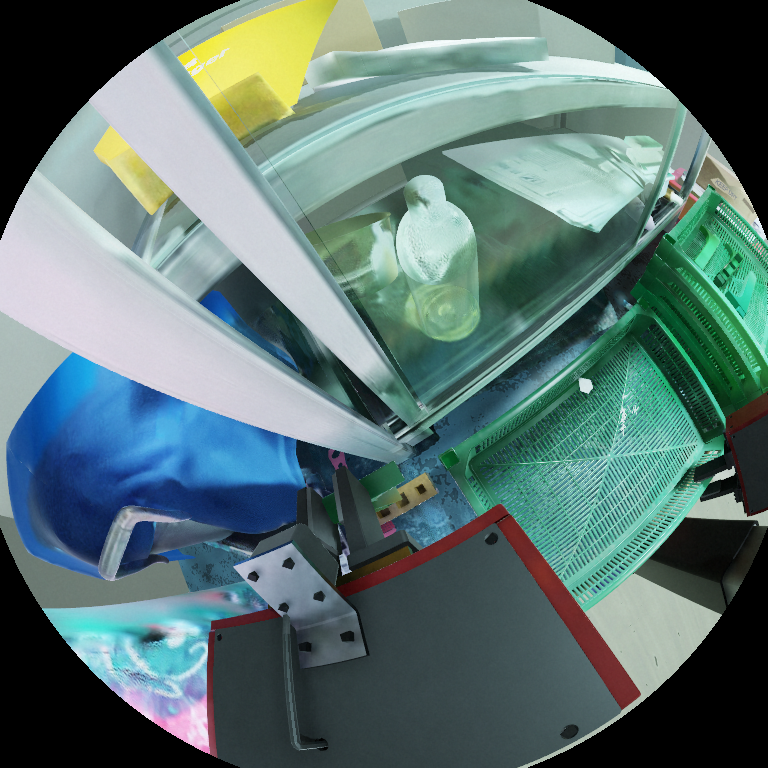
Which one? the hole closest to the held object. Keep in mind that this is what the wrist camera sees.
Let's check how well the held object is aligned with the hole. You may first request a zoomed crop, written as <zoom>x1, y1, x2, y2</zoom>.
<zoom>350, 440, 450, 540</zoom>
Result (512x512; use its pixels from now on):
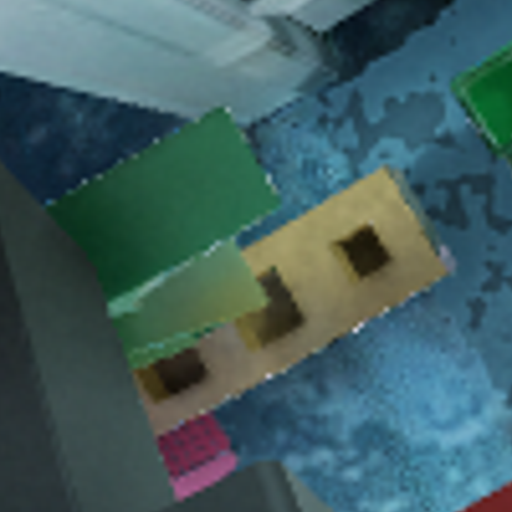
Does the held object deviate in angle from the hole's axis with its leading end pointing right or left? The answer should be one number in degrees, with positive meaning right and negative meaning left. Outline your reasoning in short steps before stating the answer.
Leading end at (221, 284)
50 mm back along its center line: (182, 293)
If it were straight, that would be at (163, 295)
The difference has a component of 19.1 px right
At about 4.51 px/mm, that's 19.1 / 4.51 = 4.2 mm
Its back end leans asin(4.2 / 50) = 5° that way, so its leading end points left
Answer: -5
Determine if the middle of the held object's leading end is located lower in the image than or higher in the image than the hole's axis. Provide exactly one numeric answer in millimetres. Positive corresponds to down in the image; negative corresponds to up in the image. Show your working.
Leading end at (221, 284), hole at (262, 310)
Gap along the axis ≈ 23.1 mm
Pushed straight in, it lands at (243, 280)
Its miss has a component of 29.6 px up in the image
Scale that way ≈ 3.74 px/mm
Offset = 29.6 / 3.74 = 7.9 mm
Answer: -7.9
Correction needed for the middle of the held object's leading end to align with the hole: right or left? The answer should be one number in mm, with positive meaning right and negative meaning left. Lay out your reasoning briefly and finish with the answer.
Leading end at (221, 284), hole at (262, 310)
Gap along the axis ≈ 23.1 mm
Pushed straight in, it lands at (243, 280)
Its miss has a component of 18.5 px left
Scale that way ≈ 3.74 px/mm
Offset = 18.5 / 3.74 = 4.9 mm
Answer: 4.9
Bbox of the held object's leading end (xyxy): [176, 239, 267, 329]
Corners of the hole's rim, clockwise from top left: (218, 297), (274, 265), (307, 322), (250, 354)
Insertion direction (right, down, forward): [0.28, 0.33, 0.90]
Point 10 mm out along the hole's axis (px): (253, 312)
